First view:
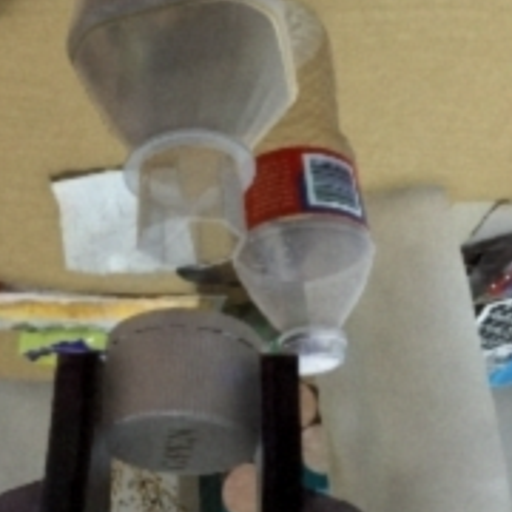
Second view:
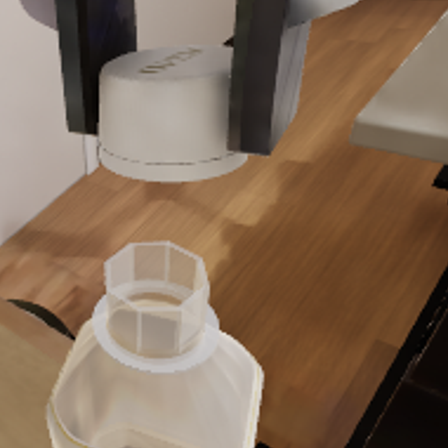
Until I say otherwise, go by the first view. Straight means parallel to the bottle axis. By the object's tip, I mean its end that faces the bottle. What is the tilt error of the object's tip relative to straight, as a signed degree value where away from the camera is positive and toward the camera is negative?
+10°
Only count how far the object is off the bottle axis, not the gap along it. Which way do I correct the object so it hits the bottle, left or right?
right
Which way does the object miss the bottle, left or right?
left
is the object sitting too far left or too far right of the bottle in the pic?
too far left
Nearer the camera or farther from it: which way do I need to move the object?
Farther from it.
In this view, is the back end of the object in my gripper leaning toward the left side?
Yes
